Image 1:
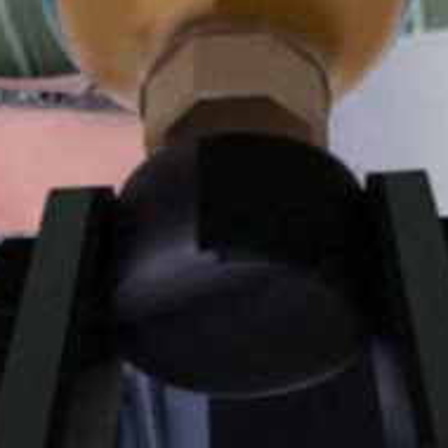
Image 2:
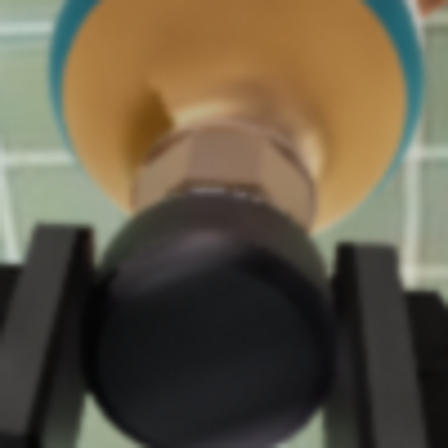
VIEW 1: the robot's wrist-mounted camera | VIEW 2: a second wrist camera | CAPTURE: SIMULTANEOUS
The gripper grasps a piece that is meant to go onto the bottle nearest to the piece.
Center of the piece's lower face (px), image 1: [240, 203]
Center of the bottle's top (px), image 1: [237, 161]
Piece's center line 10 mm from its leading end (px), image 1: [242, 275]
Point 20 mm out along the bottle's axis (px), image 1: [241, 281]
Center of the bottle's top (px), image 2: [219, 254]
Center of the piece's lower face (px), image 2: [213, 293]
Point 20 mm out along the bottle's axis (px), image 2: [209, 354]
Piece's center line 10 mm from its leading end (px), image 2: [209, 332]
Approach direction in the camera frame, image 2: [0.11, -0.50, 0.86]
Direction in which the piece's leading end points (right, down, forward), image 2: [0.09, -0.34, 0.94]
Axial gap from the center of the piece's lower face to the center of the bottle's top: 7.9 mm
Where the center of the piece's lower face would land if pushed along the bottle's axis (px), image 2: [217, 256]
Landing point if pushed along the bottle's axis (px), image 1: [238, 160]

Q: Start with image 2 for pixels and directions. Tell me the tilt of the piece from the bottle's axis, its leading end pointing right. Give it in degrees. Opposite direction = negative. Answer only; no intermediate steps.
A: 0

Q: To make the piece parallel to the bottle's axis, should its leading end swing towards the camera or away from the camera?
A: Towards

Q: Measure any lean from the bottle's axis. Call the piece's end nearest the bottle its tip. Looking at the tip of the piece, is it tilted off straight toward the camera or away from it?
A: Away

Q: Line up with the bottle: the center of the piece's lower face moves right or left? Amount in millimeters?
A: 0.2 mm right
